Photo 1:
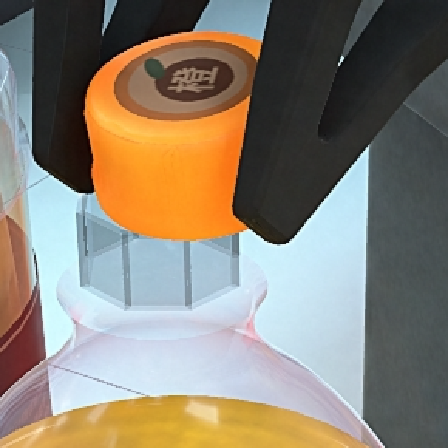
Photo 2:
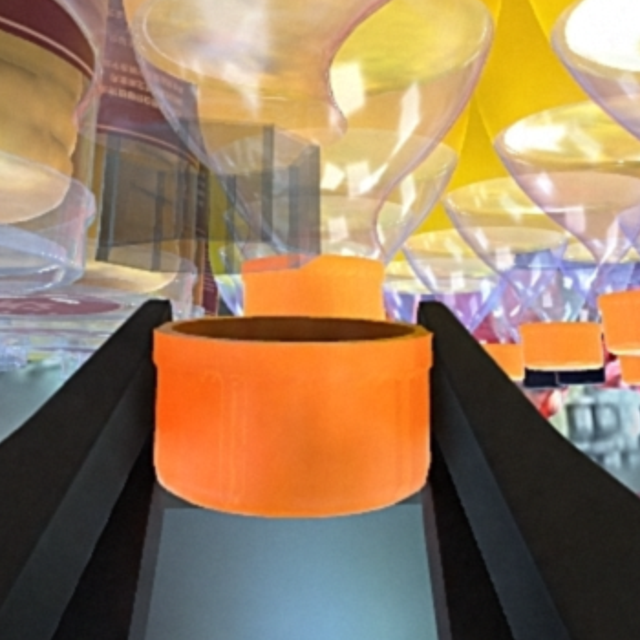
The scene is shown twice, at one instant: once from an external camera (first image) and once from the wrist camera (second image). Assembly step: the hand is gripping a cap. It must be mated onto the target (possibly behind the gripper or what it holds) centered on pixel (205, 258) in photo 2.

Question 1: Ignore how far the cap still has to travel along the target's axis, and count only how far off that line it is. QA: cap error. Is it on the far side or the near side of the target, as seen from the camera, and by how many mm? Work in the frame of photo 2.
Far side, 3 mm
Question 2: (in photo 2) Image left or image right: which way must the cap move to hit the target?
Image left
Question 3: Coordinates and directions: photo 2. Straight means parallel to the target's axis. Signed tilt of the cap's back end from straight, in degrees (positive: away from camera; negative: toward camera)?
+11°
